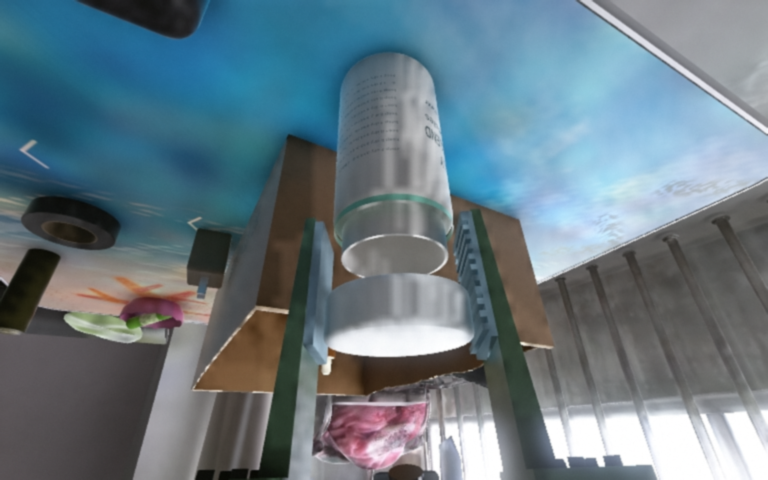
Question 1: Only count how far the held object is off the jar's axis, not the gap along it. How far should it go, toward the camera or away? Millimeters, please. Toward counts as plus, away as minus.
-7.5 mm

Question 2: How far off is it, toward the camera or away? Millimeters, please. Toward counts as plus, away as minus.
+7.5 mm

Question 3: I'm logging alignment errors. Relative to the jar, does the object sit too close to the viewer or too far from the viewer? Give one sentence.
It sits too close to the viewer.
